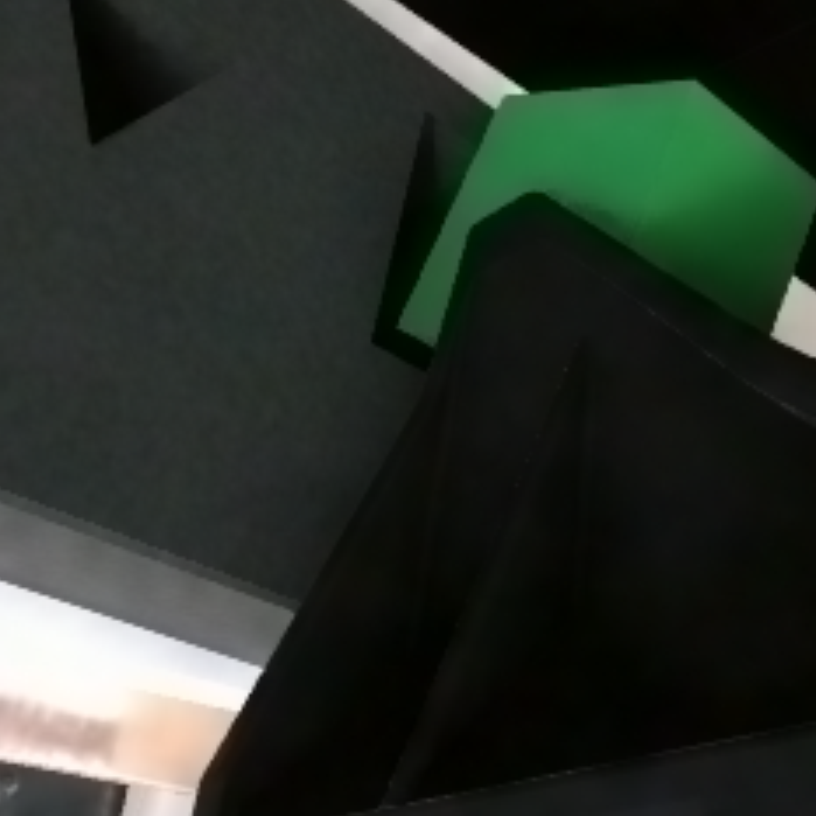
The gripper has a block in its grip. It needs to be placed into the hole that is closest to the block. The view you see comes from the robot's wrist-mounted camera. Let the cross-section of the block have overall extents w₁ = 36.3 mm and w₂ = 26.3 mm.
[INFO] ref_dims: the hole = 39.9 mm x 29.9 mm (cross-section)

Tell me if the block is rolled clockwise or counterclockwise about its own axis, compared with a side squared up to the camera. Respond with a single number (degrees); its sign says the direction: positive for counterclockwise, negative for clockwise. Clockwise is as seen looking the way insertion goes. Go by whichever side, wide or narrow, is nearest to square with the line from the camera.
-22

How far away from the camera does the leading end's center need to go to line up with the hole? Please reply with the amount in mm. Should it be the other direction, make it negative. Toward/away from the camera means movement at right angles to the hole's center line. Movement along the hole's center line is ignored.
0

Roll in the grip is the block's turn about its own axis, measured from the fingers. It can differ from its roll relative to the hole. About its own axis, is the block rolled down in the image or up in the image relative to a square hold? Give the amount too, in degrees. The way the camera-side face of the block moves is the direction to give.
0°

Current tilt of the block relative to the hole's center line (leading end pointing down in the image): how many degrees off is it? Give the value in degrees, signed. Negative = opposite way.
-16

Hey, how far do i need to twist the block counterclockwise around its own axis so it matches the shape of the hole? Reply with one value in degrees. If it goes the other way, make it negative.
-1

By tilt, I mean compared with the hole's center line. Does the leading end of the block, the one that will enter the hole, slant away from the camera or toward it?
away

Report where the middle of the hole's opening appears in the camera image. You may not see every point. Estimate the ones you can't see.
(475, 265)

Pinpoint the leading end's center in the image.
(518, 250)

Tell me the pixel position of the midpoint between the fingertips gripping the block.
(579, 255)

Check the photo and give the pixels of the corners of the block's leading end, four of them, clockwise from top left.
(502, 95), (624, 182), (533, 401), (395, 327)

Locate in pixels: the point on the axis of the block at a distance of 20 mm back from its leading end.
(607, 259)

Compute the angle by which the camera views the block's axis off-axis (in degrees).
36°

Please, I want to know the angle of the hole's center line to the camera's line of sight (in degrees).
47°

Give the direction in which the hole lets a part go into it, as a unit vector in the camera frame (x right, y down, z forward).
[-0.71, 0.34, 0.62]

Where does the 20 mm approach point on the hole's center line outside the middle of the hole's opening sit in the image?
(573, 224)

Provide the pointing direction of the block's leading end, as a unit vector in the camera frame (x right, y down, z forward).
[-0.59, 0.00, 0.81]

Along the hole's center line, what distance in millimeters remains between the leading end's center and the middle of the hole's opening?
9 mm

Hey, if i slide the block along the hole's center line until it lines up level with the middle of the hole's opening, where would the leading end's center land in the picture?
(476, 267)
